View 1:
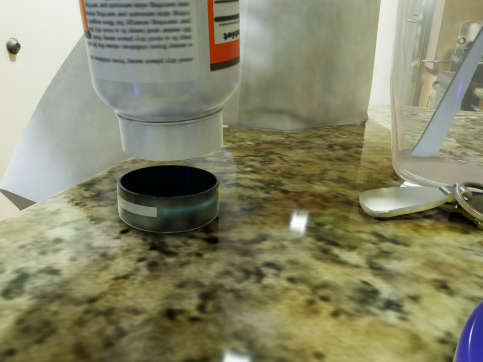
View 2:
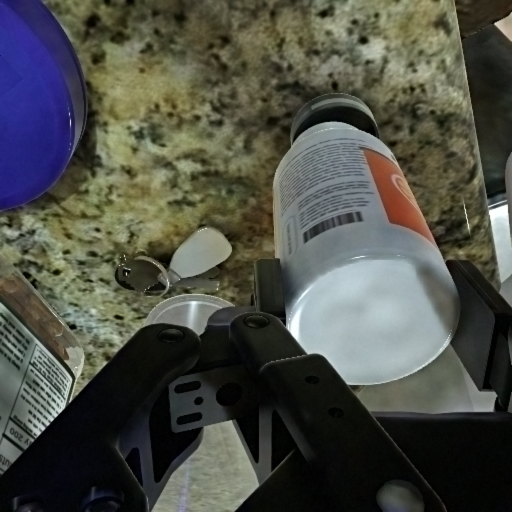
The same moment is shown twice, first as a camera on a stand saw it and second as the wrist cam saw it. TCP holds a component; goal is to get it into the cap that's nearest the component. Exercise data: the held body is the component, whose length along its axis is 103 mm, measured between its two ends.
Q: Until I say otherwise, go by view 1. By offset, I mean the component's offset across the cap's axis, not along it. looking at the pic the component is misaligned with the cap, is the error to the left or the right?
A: to the right

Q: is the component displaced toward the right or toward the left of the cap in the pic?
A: toward the right

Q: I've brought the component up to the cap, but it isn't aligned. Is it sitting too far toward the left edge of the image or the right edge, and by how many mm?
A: The right edge, 1.7 mm

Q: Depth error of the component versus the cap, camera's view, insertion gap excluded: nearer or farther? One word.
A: nearer

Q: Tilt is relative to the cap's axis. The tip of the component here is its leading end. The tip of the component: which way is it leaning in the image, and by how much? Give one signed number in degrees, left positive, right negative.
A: -4°

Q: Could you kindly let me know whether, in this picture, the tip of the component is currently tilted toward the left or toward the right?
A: The tip is tilted toward the right.

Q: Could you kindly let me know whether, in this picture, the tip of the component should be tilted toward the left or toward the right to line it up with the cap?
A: The tip should be tilted toward the left.

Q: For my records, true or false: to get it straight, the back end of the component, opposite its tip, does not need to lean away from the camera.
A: False

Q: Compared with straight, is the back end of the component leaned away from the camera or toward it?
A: Toward the camera
